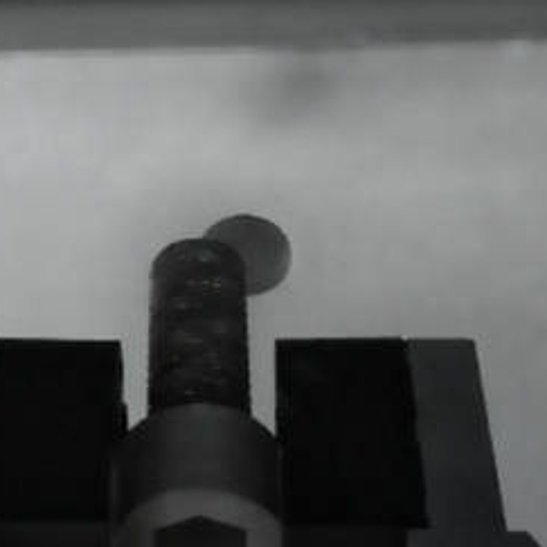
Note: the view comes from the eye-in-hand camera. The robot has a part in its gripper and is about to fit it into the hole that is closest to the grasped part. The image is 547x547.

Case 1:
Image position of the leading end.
x=197, y=268

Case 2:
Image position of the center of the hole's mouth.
x=245, y=256

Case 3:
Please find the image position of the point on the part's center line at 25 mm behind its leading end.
x=200, y=511

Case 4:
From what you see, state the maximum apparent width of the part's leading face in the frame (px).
96 px

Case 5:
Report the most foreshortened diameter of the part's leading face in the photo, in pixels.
70 px

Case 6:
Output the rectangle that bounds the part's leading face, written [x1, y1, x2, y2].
[149, 232, 245, 303]

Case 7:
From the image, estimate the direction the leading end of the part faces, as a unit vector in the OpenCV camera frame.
[0.04, -0.52, 0.85]

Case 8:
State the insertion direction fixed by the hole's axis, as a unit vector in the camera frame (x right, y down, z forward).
[0.06, -0.36, 0.93]

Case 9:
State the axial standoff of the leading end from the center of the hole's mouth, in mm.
15.5 mm

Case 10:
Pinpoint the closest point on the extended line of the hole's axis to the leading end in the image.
x=248, y=356

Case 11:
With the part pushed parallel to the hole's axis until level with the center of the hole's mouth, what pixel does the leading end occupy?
x=197, y=174

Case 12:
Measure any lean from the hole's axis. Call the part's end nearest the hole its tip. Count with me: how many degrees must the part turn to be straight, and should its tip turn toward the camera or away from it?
10 degrees, away from the camera.

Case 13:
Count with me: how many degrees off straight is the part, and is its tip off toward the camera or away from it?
10 degrees, toward the camera.

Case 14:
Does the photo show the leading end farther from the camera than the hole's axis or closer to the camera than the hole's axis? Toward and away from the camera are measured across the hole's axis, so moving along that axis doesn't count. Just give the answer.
closer

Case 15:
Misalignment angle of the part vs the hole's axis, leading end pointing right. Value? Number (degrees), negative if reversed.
-1

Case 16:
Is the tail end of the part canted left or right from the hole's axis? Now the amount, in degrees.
right, 1 degree

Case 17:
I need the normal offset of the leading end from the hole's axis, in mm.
10.0 mm
